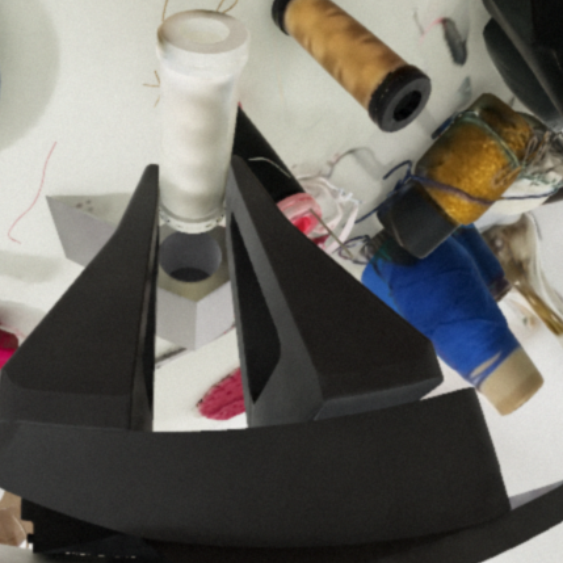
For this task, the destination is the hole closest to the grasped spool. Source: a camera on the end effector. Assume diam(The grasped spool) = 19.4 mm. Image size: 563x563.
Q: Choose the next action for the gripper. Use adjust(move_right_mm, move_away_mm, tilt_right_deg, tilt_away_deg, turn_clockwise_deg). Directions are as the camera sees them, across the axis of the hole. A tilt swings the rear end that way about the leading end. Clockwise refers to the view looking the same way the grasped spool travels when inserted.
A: adjust(-0.3, -0.2, -1, -1, 0)
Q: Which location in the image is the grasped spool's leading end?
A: (191, 207)
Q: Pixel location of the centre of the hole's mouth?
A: (189, 254)
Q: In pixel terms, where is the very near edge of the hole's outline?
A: (189, 282)
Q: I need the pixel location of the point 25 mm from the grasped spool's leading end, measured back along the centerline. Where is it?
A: (195, 143)
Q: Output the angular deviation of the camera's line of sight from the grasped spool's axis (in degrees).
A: 39
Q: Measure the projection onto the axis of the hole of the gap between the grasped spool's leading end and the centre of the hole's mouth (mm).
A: 25.4
